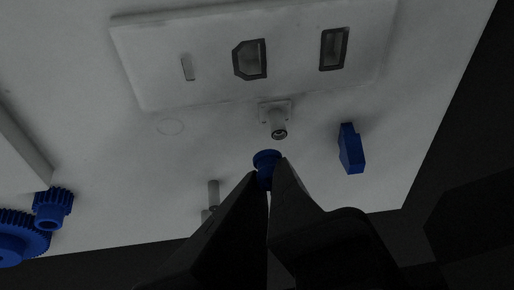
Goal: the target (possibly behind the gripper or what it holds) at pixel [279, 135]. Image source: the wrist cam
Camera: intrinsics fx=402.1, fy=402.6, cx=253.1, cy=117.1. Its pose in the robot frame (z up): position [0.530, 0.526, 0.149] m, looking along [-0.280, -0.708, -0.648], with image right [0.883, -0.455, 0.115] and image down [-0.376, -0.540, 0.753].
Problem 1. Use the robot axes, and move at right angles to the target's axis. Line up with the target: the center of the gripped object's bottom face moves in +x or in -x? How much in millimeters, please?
6.4 mm +x

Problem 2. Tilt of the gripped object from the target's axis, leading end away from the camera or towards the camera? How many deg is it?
1° towards

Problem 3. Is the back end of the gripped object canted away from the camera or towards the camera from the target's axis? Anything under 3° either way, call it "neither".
neither

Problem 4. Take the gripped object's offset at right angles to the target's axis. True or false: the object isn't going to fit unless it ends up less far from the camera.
False

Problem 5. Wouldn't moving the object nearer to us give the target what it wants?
No

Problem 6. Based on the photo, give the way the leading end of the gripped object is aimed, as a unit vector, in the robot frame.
[-0.02, 0.02, -1.00]

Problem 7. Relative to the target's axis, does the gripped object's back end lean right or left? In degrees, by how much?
1° right

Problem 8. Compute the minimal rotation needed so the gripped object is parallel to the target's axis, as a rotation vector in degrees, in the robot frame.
[-1, -1, 0]

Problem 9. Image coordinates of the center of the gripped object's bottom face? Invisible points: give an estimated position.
[267, 157]

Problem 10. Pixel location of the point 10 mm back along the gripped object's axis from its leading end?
[270, 174]

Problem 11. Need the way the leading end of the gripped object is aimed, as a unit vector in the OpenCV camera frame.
[-0.14, -0.76, 0.64]

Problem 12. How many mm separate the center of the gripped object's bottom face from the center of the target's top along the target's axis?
14.5 mm

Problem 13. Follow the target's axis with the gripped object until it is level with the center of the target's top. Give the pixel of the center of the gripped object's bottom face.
[263, 133]

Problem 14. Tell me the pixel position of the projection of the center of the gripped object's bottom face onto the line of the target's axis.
[284, 158]
